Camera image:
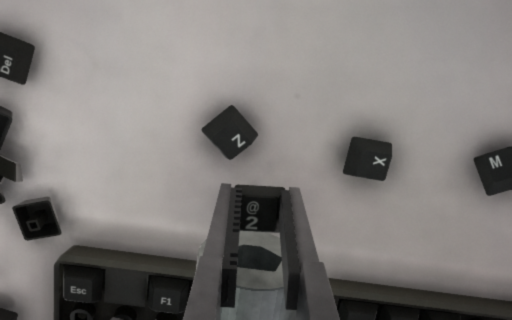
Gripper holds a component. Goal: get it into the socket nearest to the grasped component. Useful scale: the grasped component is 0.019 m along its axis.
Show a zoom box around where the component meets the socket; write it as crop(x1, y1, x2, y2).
crop(170, 150, 310, 290)
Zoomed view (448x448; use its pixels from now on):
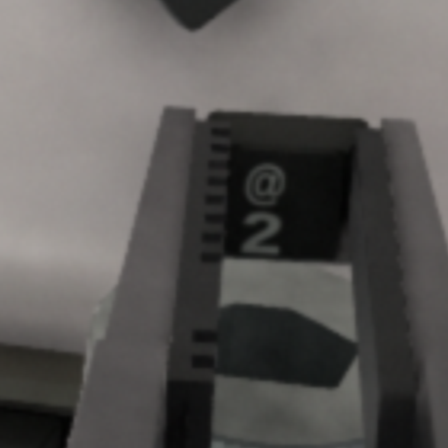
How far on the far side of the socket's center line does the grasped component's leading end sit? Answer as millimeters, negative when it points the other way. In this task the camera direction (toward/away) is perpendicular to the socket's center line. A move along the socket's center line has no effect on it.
3.2
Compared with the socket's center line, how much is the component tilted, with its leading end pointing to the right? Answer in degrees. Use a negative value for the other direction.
4
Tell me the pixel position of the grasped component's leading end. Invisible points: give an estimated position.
[278, 266]
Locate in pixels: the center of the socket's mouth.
[264, 342]
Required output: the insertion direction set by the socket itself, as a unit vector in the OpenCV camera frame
[-0.14, 0.92, 0.37]
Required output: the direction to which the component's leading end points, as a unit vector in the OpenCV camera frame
[-0.06, 0.93, 0.37]
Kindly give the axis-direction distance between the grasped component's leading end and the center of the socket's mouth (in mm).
8.2 mm
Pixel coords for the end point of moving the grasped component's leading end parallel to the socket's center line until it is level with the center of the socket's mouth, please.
[268, 327]
